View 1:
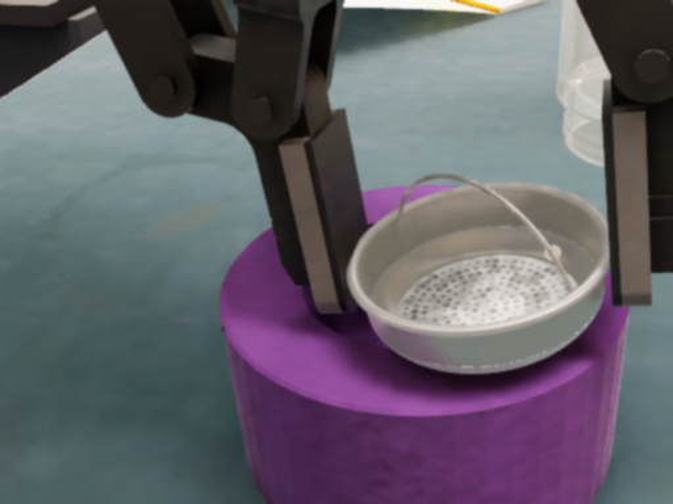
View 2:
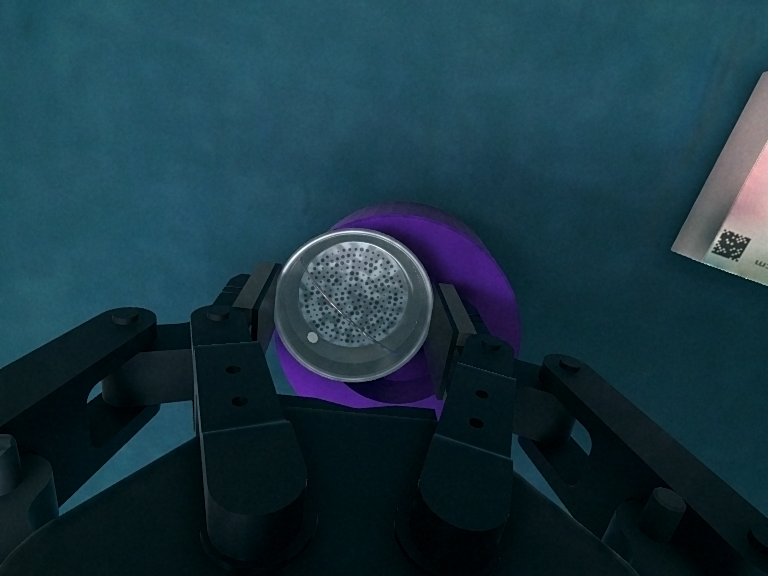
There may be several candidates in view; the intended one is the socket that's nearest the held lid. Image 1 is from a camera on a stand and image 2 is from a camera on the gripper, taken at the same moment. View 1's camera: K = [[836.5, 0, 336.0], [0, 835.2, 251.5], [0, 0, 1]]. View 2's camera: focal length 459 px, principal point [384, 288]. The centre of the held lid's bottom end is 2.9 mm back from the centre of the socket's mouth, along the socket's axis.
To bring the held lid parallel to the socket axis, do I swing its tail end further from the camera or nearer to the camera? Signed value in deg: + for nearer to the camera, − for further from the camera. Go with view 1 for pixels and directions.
-1
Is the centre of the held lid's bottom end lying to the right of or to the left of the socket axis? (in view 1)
Right
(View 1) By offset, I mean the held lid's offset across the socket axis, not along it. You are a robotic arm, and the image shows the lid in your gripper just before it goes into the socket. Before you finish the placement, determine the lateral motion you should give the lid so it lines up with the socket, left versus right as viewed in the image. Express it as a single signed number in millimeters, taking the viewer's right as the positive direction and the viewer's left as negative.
-14 mm
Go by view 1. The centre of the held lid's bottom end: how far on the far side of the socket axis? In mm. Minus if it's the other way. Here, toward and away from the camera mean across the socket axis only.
-17
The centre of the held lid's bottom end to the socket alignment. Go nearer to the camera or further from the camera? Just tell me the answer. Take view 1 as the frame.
Further
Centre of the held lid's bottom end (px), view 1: [486, 309]
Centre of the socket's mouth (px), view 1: [419, 275]
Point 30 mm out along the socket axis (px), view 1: [415, 154]
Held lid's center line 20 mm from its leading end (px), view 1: [472, 226]
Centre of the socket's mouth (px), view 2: [394, 338]
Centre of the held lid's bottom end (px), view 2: [353, 295]
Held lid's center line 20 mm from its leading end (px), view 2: [354, 313]
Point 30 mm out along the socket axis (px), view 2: [389, 377]
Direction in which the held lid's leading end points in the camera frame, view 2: [-0.07, -0.26, 0.96]
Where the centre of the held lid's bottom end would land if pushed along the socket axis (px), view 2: [355, 293]
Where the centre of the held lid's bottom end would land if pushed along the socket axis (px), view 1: [485, 320]
